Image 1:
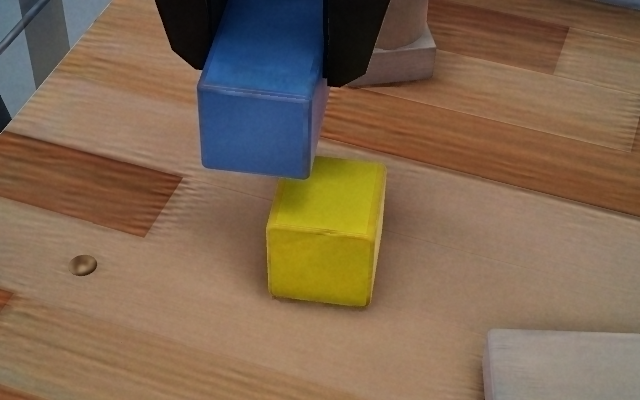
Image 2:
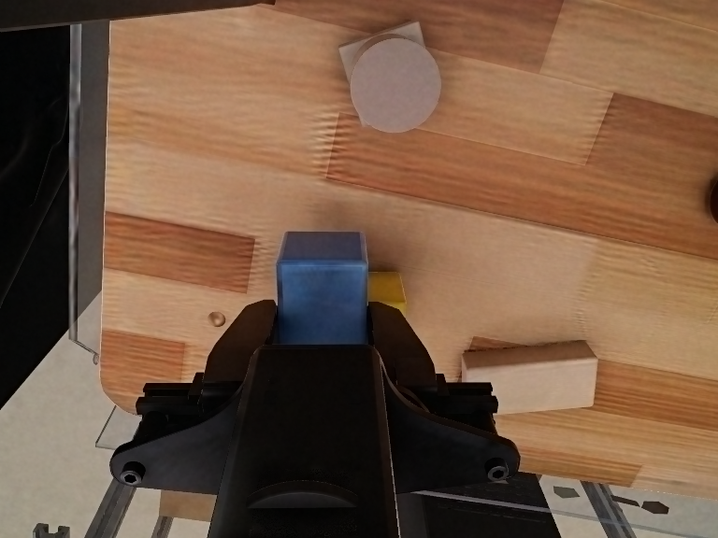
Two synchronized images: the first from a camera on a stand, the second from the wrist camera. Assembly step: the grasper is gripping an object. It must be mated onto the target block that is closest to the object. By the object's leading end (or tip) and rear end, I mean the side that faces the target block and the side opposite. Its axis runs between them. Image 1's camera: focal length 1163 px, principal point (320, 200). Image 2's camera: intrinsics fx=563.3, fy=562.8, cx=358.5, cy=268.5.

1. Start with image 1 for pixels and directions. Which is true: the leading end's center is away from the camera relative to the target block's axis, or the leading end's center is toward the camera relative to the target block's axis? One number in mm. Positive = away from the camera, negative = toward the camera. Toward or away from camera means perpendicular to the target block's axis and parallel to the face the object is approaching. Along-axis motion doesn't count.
23.4
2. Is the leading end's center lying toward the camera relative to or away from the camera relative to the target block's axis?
Away
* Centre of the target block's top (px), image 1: (328, 192)
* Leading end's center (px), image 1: (275, 103)
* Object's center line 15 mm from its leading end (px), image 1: (274, 61)
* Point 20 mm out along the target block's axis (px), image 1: (329, 138)
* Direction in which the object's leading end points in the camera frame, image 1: [-0.02, 0.71, 0.70]
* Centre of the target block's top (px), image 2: (369, 333)
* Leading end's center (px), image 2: (324, 304)
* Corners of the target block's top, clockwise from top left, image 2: (335, 301), (406, 302), (402, 364), (334, 364)
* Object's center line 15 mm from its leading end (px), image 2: (323, 324)
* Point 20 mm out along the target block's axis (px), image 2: (371, 361)
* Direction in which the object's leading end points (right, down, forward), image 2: [-0.03, -0.42, 0.91]
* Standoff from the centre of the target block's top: 12.1 mm
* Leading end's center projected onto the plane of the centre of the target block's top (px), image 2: (325, 289)
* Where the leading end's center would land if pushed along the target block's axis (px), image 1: (275, 136)
